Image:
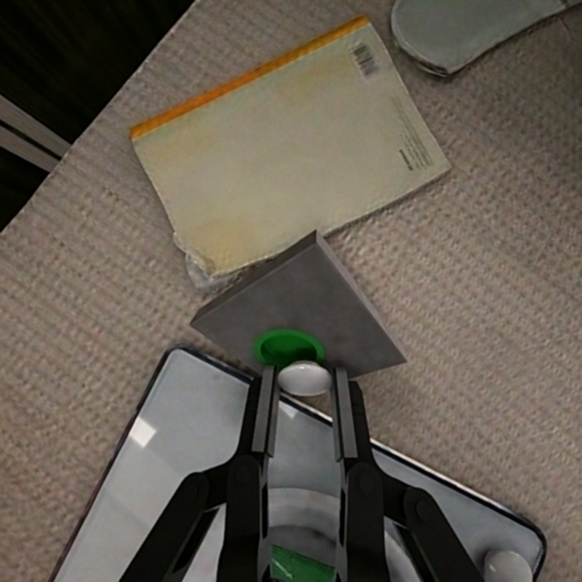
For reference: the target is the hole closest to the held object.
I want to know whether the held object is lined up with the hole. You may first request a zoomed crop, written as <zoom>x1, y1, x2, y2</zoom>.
<zoom>240, 290, 380, 430</zoom>
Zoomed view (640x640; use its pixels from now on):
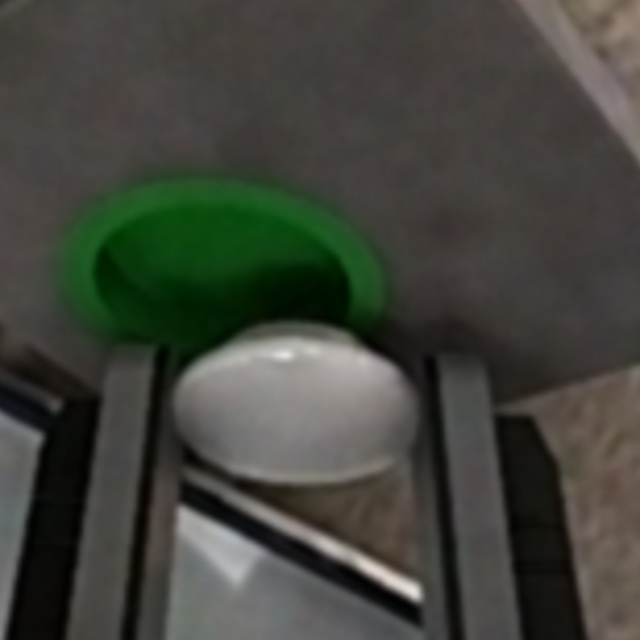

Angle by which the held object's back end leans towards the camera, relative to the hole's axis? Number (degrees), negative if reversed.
0

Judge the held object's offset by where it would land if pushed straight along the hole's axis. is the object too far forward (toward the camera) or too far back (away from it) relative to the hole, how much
too far back, 10.5 mm

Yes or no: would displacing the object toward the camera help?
Yes

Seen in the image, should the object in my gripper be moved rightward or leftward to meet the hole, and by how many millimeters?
Leftward, 9.8 mm

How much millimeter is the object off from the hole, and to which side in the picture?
9.8 mm to the right

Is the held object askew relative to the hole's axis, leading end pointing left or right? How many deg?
Left, 2°

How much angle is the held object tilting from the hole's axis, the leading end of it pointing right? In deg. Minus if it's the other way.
-2
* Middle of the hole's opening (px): (221, 288)
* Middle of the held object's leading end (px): (296, 367)
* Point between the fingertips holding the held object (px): (295, 435)
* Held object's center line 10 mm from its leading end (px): (295, 447)
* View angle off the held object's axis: 59°
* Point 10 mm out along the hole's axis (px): (211, 365)
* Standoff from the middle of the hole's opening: 2.9 mm
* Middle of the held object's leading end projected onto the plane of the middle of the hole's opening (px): (297, 346)
